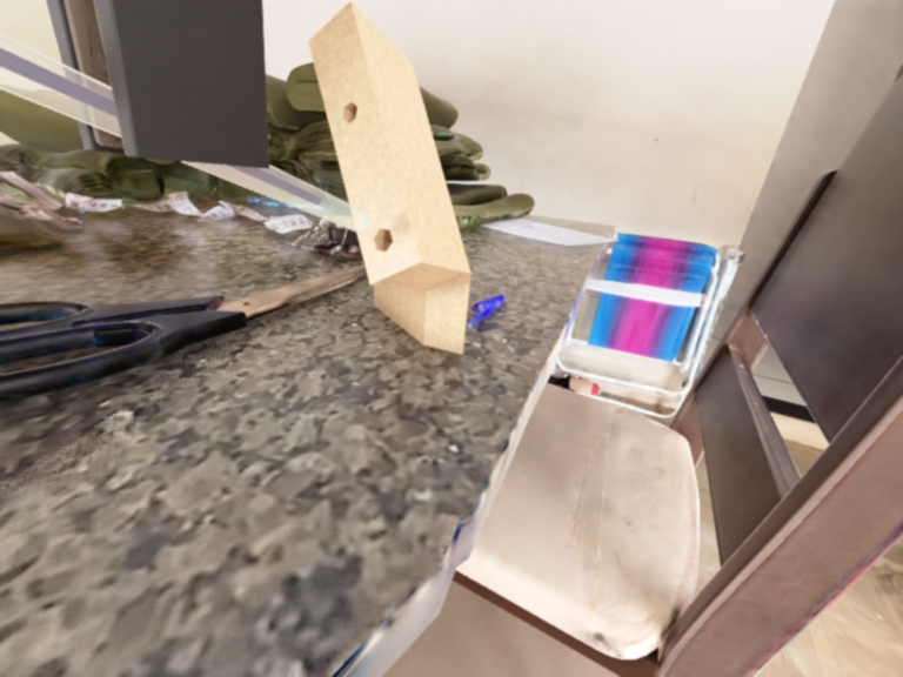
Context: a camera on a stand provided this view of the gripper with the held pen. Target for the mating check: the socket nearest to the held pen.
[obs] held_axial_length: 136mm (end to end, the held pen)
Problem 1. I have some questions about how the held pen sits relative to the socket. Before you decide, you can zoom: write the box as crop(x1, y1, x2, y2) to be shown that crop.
crop(310, 170, 440, 300)
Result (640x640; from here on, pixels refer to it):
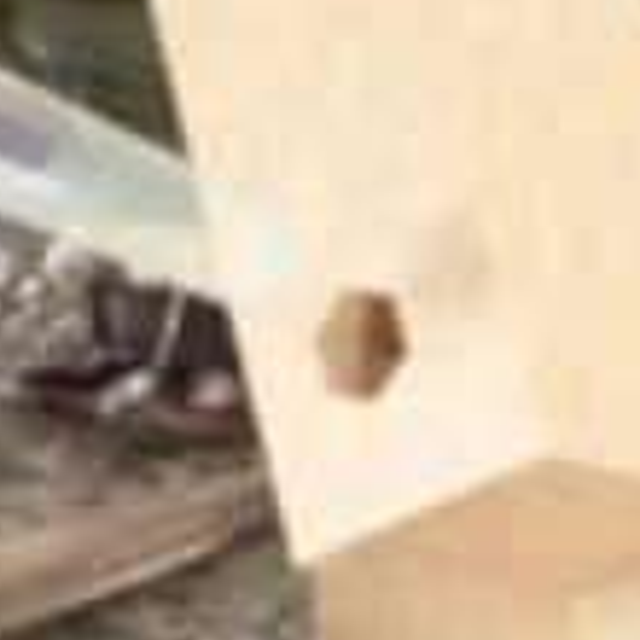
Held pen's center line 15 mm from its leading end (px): x=99, y=189
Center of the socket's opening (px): x=359, y=344
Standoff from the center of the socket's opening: 12.4 mm
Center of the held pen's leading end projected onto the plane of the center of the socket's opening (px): x=367, y=294
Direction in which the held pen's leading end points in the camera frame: [0.45, 0.03, 0.89]
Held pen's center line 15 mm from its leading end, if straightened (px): x=96, y=208
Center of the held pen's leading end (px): x=256, y=259
